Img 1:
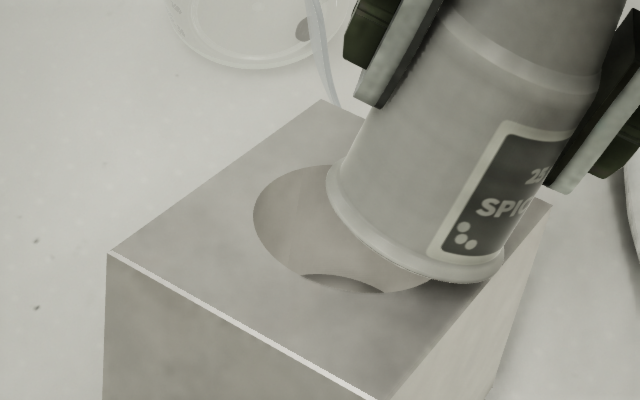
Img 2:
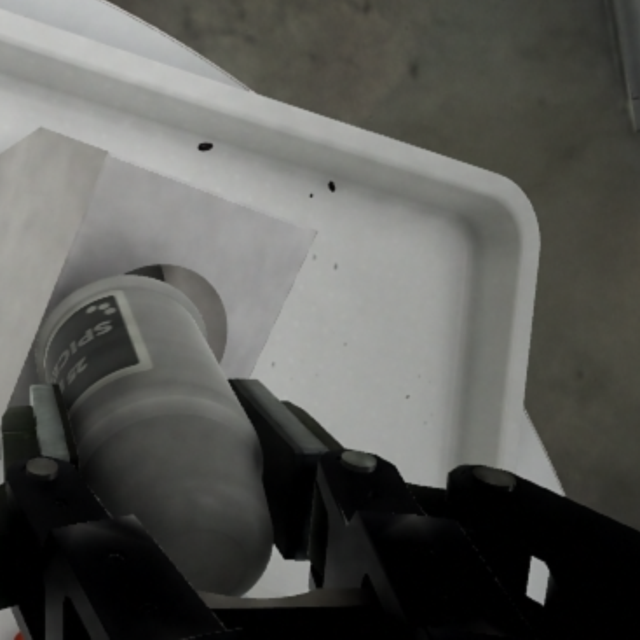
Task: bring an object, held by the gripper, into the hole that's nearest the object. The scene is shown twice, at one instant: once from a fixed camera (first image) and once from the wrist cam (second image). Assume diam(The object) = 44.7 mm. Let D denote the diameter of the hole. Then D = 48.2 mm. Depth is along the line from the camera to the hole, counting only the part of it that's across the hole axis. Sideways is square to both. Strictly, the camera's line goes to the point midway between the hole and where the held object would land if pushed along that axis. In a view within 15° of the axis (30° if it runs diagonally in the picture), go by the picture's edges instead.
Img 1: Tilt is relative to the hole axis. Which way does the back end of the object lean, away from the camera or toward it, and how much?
Away from the camera, 6.2 degrees.
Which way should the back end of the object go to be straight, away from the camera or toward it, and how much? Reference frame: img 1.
Toward the camera, 6.2 degrees.
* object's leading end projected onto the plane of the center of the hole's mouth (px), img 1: (405, 247)
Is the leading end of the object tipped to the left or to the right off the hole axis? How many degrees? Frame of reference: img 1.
left, 14.1°
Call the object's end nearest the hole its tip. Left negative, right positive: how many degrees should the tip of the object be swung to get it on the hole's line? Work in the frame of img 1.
14.1°
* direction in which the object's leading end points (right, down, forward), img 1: [-0.39, 0.77, 0.50]
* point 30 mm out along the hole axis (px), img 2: (208, 397)
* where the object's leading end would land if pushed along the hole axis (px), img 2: (108, 337)
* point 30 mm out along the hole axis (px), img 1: (376, 118)
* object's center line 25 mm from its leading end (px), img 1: (461, 135)
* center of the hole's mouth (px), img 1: (354, 224)
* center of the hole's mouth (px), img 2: (150, 347)
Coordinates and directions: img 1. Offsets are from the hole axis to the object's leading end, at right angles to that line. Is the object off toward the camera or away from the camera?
toward the camera
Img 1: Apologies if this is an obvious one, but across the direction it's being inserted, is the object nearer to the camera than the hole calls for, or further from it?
nearer
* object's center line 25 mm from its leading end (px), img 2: (139, 405)
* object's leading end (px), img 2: (119, 349)
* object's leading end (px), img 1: (412, 222)
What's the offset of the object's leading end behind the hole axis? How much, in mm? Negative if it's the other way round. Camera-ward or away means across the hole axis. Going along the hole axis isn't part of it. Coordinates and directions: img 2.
-12.3
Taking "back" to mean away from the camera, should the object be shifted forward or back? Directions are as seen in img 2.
back
